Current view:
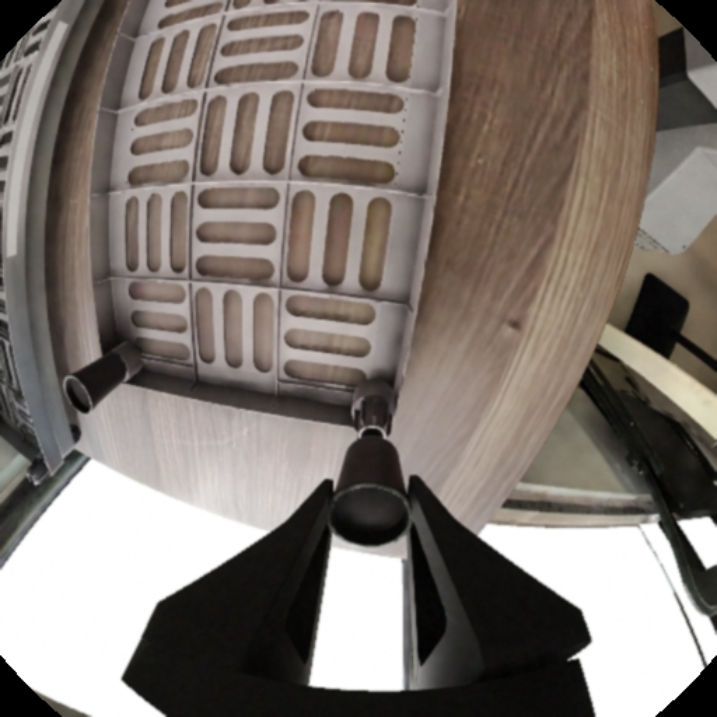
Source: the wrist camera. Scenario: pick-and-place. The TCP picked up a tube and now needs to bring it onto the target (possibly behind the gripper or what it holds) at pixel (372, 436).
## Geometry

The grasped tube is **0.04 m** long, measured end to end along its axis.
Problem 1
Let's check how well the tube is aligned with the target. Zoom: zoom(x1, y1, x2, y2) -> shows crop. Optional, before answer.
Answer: zoom(310, 360, 540, 590)
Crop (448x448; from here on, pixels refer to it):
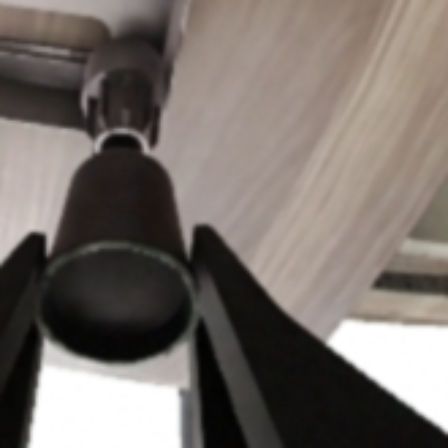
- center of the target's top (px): (121, 150)
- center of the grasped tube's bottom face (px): (121, 192)
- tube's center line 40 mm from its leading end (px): (116, 310)
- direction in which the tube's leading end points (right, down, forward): [0.06, -0.20, 0.98]
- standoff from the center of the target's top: 25 mm
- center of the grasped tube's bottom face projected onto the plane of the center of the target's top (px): (123, 125)

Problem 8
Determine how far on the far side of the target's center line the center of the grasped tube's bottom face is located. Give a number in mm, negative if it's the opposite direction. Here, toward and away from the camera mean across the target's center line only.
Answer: -8

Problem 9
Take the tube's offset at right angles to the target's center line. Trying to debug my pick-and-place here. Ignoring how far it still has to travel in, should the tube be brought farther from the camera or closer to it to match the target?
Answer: Farther

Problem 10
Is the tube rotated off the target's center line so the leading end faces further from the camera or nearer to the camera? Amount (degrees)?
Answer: further, 13°

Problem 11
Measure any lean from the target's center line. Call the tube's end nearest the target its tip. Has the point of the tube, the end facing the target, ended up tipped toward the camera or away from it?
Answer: Away from it
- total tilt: 13°
